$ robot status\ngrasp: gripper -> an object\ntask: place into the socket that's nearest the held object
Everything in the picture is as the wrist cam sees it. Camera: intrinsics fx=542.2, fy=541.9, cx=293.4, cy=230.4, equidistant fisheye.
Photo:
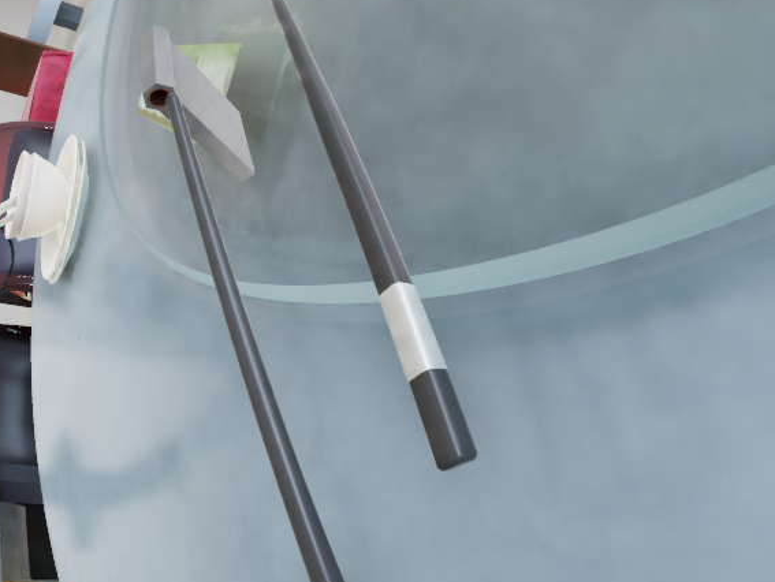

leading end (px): (171, 96)
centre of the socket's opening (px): (159, 97)
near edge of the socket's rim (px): (158, 89)
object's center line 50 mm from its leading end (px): (209, 229)
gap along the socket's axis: 1 mm
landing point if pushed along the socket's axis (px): (171, 94)
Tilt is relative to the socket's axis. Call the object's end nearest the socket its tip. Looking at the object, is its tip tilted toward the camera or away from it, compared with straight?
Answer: toward
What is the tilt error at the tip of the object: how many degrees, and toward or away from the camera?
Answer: 10° toward the camera
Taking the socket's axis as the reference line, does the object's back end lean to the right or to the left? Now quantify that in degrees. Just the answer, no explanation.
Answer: right, 7 degrees
